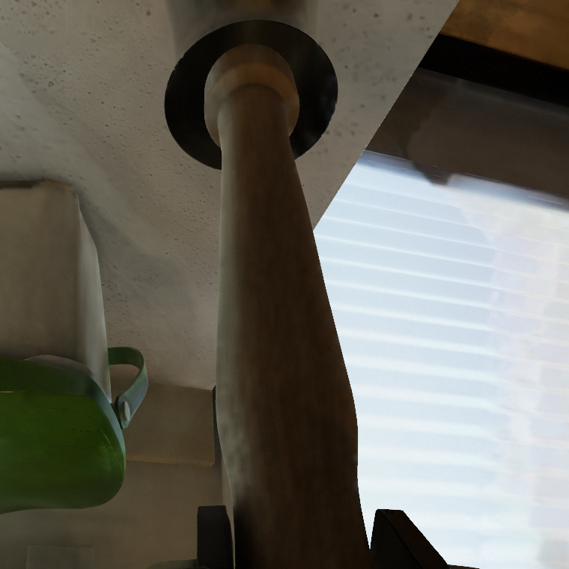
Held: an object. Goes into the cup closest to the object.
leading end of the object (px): (249, 91)
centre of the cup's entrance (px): (250, 104)
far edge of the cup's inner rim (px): (255, 170)
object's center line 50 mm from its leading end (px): (255, 153)
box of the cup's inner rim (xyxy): [166, 21, 335, 169]
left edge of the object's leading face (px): (204, 98)
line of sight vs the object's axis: 25°
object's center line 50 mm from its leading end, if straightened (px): (254, 179)
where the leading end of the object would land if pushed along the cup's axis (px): (247, 74)
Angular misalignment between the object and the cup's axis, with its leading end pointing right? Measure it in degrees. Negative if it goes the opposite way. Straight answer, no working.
-1
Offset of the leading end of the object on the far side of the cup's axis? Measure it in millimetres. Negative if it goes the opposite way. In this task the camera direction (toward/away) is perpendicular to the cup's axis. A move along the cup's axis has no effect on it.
-15.2
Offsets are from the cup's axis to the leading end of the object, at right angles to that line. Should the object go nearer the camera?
No
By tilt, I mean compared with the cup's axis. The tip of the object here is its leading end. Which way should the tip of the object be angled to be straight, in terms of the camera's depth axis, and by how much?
Toward the camera, 14°
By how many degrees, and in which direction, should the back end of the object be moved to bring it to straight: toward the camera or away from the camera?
14°, away from the camera
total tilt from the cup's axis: 14°
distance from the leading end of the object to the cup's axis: 15.2 mm
